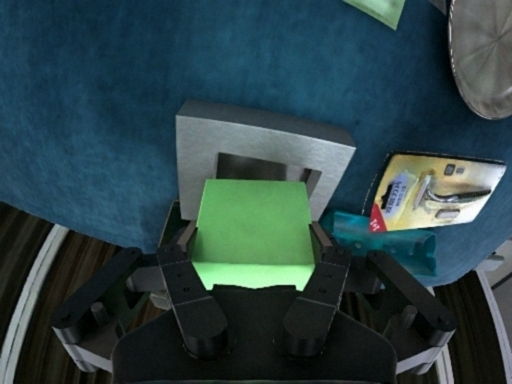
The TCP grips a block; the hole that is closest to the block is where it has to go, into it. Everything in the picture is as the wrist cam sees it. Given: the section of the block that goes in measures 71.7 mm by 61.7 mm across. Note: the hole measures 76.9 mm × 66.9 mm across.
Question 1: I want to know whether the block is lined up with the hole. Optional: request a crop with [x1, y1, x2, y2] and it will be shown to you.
[180, 110, 370, 300]
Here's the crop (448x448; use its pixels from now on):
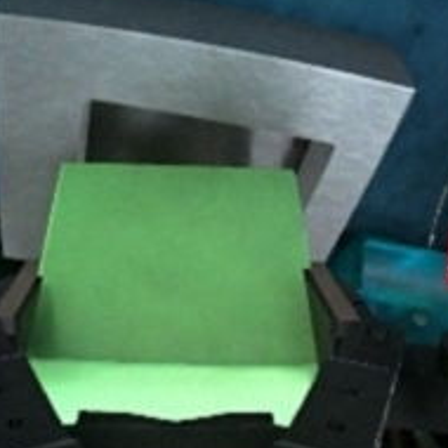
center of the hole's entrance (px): (191, 200)
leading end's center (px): (175, 229)
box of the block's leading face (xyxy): [59, 158, 294, 284]
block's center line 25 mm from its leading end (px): (171, 290)
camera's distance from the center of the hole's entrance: 18.3 cm
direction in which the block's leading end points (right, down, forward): [0.04, -0.72, 0.70]
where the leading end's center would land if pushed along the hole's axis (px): (176, 221)
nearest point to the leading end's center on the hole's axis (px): (191, 208)
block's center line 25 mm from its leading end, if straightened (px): (172, 289)

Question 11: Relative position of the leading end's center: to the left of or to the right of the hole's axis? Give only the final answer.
left

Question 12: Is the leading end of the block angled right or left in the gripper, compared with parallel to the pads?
right

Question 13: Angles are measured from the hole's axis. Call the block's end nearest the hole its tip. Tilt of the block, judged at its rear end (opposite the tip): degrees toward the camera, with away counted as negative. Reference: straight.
-2°

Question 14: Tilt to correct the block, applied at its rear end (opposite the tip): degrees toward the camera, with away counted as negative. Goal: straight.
2°

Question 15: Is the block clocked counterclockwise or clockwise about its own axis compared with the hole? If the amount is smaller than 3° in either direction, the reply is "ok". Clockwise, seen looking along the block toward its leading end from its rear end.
counterclockwise

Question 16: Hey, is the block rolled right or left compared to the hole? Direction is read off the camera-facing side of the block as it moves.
left

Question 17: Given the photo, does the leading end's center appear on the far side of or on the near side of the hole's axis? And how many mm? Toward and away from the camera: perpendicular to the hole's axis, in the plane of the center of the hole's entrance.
far side, 10.4 mm
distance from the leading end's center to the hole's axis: 11.4 mm
